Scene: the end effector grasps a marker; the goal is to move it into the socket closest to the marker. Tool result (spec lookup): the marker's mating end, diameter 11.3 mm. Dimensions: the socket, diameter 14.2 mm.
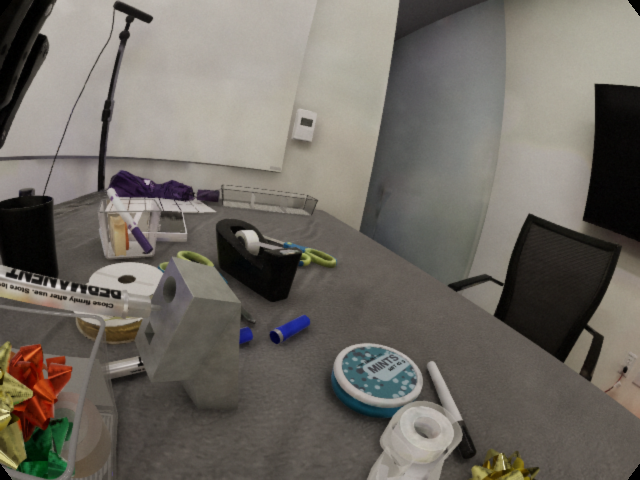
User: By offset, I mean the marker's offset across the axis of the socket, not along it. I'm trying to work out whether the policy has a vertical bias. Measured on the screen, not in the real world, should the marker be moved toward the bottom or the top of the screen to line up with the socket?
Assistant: Top
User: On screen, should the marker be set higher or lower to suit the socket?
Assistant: higher
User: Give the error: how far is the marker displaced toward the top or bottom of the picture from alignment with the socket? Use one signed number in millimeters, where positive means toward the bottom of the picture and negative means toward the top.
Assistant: +10 mm
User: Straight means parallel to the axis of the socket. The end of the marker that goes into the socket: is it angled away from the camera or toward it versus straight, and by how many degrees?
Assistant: Toward the camera, 4°
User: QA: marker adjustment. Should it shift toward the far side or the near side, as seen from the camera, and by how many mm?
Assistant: Near side, 3 mm
